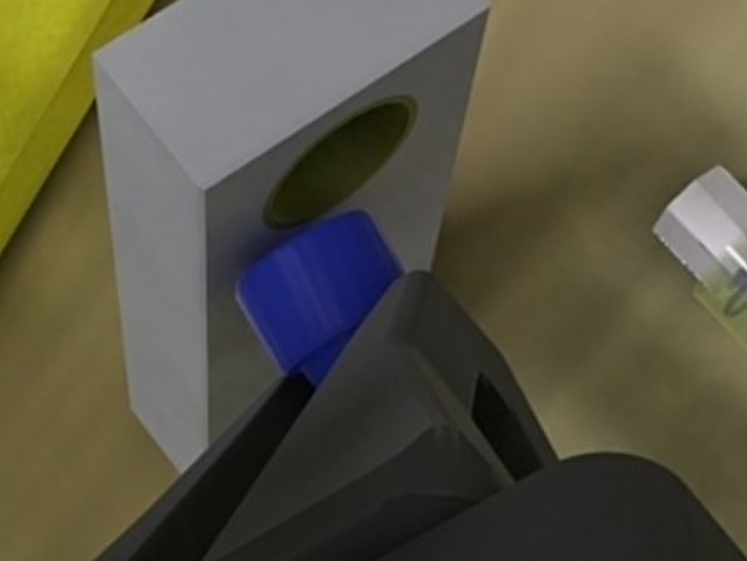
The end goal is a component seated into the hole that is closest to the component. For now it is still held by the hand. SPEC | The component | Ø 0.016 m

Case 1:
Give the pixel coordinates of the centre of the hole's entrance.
x=340, y=163
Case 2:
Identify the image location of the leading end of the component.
x=301, y=249
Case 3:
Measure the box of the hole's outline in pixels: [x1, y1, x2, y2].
[271, 102, 410, 223]
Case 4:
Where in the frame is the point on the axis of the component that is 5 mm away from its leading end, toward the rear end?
x=326, y=292
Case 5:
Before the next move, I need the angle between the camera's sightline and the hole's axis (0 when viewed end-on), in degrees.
71 deg
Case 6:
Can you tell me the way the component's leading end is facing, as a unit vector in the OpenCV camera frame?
[-0.50, -0.86, 0.11]
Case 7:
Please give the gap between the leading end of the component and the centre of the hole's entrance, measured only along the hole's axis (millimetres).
3 mm
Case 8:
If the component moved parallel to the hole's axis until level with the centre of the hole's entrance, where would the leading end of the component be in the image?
x=284, y=228
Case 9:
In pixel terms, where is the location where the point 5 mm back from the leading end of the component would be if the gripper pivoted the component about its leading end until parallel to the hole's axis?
x=331, y=286
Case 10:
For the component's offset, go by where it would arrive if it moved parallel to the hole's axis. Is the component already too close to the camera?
No
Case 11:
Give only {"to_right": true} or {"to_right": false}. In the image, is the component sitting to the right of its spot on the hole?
{"to_right": false}
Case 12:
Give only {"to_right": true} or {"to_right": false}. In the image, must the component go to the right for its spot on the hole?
{"to_right": true}
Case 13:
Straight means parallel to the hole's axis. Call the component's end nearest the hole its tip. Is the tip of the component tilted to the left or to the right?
The tip is tilted to the right.
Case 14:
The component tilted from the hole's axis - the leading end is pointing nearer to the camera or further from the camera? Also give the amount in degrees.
Nearer, 8 deg
